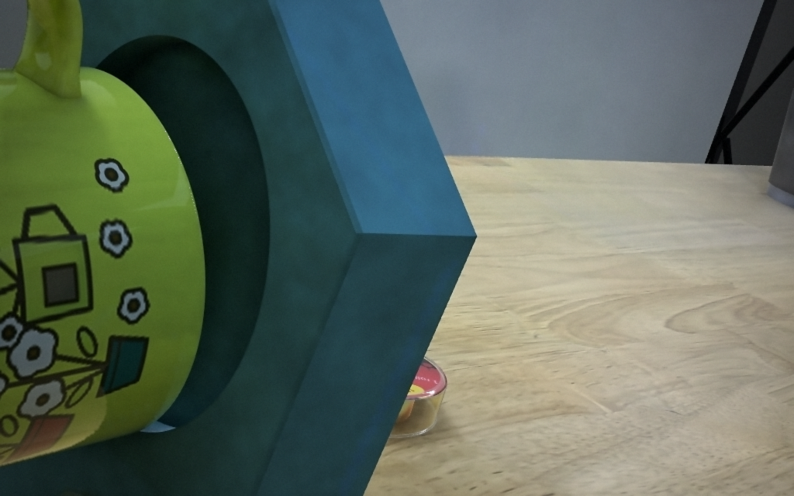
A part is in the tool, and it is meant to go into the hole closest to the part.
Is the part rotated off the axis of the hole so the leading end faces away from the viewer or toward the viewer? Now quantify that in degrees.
0.8° away

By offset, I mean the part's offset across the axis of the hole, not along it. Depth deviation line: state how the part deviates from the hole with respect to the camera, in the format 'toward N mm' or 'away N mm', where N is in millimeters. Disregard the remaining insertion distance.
away 11.8 mm

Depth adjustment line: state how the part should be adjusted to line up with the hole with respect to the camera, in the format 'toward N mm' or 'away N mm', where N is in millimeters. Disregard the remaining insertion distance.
toward 11.8 mm

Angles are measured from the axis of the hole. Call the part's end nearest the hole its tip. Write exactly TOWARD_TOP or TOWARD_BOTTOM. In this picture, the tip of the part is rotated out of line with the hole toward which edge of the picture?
TOWARD_TOP

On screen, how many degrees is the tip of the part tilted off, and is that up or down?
7.6°, up
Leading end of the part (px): [94, 252]
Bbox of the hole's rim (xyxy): [41, 36, 269, 431]
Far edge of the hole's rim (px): [41, 232]
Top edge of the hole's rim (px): [148, 35]
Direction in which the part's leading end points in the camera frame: [0.70, -0.12, 0.70]
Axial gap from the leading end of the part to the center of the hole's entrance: 5.5 mm
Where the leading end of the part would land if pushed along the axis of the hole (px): [114, 252]
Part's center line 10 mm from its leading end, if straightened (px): [55, 251]
